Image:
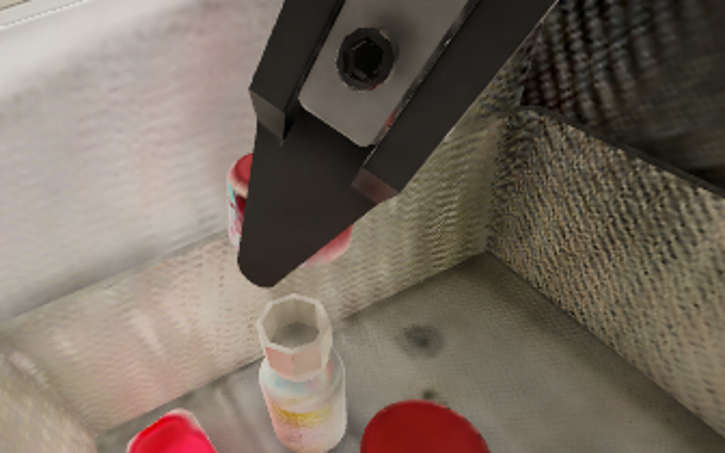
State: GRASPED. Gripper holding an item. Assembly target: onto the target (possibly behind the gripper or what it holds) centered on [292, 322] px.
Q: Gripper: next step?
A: Swing the item's upper end 11° to the left and 11° toward the viewer, pivoting on its lower end. Move the item 2.0 mm to the left. Then slide it straight on.
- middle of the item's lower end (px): (289, 235)
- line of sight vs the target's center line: 37°
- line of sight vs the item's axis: 60°
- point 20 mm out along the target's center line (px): (283, 264)
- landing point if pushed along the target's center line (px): (301, 323)
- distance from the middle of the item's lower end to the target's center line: 2.2 mm
